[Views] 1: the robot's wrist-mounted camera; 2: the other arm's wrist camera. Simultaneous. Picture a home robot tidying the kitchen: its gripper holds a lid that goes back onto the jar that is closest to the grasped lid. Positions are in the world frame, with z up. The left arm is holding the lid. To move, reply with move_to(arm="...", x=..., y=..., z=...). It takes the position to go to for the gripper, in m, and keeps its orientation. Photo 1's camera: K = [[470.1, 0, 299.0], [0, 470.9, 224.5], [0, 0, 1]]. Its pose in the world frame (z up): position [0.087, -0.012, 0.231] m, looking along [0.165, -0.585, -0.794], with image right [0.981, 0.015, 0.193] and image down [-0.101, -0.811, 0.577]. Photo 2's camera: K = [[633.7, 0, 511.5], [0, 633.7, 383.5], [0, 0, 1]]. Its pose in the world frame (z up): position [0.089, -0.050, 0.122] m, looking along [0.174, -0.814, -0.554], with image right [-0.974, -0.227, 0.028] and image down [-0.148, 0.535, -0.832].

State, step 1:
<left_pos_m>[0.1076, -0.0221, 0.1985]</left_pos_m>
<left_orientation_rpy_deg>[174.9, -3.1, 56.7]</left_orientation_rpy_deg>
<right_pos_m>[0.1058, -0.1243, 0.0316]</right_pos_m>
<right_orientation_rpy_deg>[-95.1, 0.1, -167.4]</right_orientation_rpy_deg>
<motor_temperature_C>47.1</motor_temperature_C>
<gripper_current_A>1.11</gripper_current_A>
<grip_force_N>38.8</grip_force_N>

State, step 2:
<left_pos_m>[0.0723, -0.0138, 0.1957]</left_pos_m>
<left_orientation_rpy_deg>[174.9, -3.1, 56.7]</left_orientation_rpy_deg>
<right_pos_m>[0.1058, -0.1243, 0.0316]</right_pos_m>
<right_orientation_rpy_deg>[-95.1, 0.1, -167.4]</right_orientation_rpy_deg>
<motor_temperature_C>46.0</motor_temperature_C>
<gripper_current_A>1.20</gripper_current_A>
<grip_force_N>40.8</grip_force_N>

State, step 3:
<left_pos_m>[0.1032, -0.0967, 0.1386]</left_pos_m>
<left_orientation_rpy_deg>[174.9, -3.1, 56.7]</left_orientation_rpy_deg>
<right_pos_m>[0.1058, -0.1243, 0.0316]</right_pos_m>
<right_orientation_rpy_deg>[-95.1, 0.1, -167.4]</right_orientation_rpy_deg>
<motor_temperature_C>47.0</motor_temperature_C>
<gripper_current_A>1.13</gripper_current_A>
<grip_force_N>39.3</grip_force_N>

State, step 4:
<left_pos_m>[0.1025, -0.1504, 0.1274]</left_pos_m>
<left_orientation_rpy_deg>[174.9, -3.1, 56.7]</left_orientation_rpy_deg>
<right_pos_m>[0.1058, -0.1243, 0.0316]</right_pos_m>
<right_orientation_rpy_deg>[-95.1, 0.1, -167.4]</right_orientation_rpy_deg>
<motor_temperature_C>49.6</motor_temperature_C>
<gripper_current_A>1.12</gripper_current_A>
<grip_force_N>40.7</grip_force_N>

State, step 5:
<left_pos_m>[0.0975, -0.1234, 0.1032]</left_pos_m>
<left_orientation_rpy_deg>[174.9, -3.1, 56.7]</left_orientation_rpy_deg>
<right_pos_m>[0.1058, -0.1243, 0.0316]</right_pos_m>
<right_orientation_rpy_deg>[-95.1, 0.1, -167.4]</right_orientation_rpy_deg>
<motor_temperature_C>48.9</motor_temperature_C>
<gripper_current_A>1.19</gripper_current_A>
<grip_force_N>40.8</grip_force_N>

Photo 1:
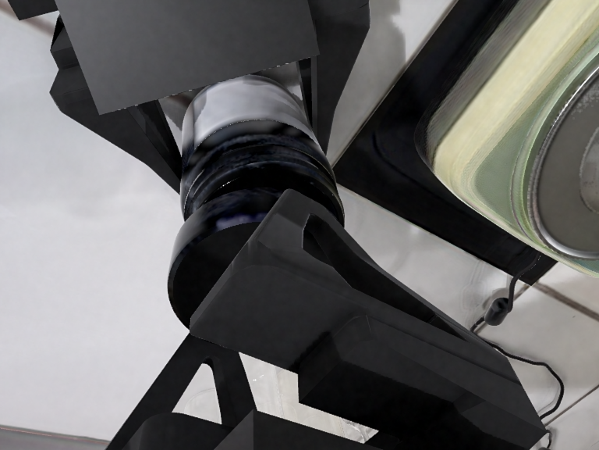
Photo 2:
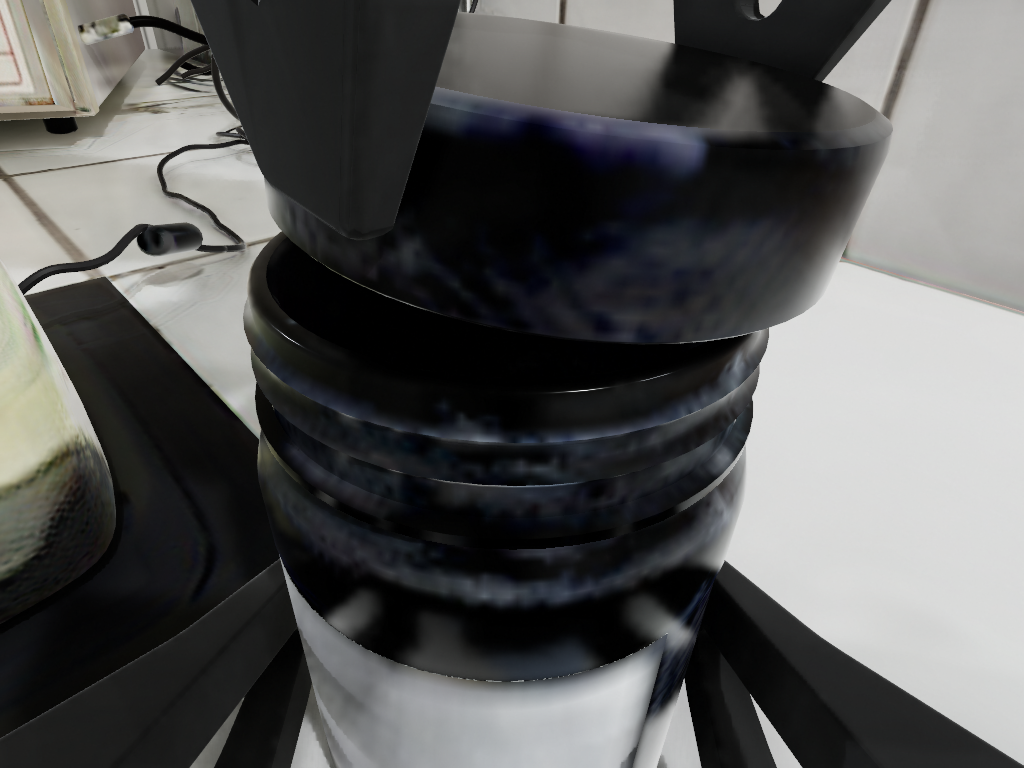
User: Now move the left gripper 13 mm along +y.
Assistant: move_to(arm="left", x=0.0975, y=-0.1104, z=0.1032)
